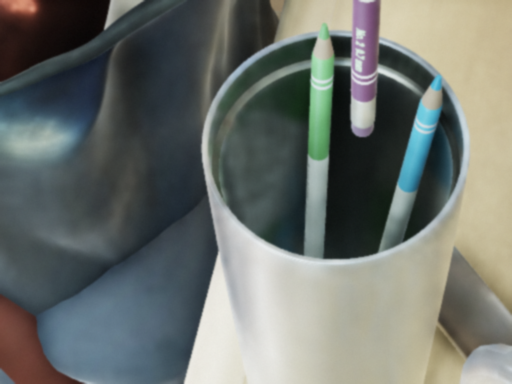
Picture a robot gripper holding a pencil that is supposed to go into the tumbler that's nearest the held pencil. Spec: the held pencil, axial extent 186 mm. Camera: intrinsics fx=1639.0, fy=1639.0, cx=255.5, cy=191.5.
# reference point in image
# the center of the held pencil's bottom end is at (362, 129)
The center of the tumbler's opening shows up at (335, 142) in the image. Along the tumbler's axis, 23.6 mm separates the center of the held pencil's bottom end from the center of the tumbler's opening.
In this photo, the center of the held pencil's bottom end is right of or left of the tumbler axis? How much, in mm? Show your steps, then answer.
Leading end at (362, 129), tumbler at (335, 142)
Gap along the axis ≈ 23.6 mm
Pushed straight in, it lands at (361, 168)
Its miss has a component of 26.2 px right
Scale that way ≈ 3.41 px/mm
Offset = 26.2 / 3.41 = 7.7 mm
=> right, 7.7 mm

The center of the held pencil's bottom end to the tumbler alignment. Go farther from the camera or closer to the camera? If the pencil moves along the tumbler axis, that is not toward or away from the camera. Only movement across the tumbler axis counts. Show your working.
Leading end at (362, 129), tumbler at (335, 142)
Gap along the axis ≈ 23.6 mm
Pushed straight in, it lands at (361, 168)
Its miss has a component of 25.4 px closer to the camera
Scale that way ≈ 3.0 px/mm
Offset = 25.4 / 3.0 = 8.5 mm
=> farther
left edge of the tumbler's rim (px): (207, 140)
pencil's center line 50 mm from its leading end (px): (365, 33)
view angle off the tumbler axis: 29 degrees
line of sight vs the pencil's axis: 29 degrees
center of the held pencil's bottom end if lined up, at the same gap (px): (335, 102)
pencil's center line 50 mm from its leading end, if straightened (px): (365, 32)
